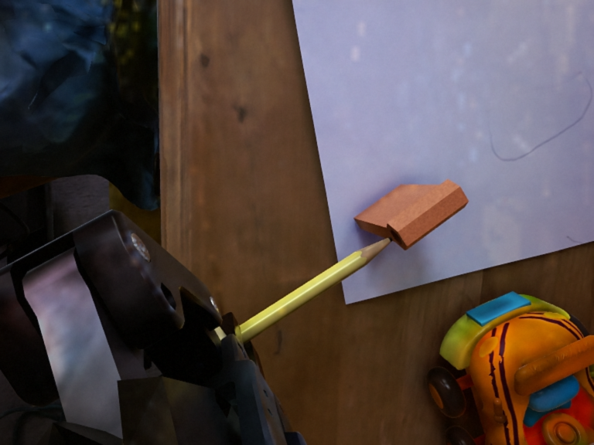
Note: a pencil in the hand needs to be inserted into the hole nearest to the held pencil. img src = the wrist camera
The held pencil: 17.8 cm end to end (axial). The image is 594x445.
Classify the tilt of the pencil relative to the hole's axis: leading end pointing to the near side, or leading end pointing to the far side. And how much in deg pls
far side, 7°
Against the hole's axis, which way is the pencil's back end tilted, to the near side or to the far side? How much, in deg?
near side, 7°
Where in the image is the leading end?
(391, 238)
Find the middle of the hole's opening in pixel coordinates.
(396, 237)
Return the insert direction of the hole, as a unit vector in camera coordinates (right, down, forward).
[0.81, -0.58, 0.08]
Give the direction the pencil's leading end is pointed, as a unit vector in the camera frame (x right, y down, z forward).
[0.84, -0.51, 0.19]
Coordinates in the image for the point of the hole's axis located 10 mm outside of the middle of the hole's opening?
(377, 250)
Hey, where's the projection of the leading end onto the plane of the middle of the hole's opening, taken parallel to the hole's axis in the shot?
(395, 235)
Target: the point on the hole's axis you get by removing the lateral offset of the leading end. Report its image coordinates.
(392, 239)
